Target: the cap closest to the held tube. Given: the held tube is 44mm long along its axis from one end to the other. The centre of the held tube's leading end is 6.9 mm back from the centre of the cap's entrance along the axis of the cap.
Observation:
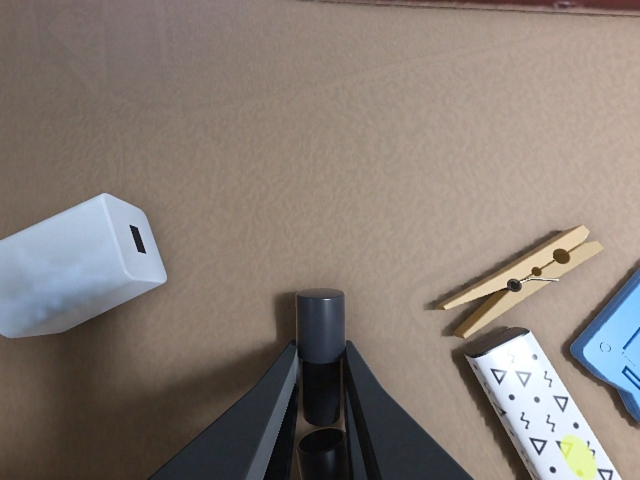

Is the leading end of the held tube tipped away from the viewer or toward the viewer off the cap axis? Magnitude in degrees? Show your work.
If it were straight, the held tube would be seen about 71° from end-on
It's seen about 56° from end-on
Its tail end leans 71 - 56 = 15° toward the viewer, so its leading end points away from the viewer
=> away, 15 deg

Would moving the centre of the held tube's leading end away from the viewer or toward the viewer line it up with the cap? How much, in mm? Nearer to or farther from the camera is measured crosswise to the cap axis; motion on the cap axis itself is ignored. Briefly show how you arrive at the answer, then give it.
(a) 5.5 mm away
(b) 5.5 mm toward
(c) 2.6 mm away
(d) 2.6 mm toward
Leading end at [321, 413], cap at [321, 439]
Gap along the axis ≈ 6.9 mm
Pushed straight in, it lands at [325, 434]
Its miss has a component of 3.5 px away from the viewer
Scale that way ≈ 1.34 px/mm
Offset = 3.5 / 1.34 = 2.6 mm
=> d

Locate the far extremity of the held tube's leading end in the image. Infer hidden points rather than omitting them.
[320, 401]

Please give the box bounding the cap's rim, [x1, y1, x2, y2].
[298, 428, 343, 452]

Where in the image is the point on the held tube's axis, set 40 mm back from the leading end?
[320, 302]

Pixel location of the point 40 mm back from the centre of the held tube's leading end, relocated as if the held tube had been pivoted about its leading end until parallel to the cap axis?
[301, 301]
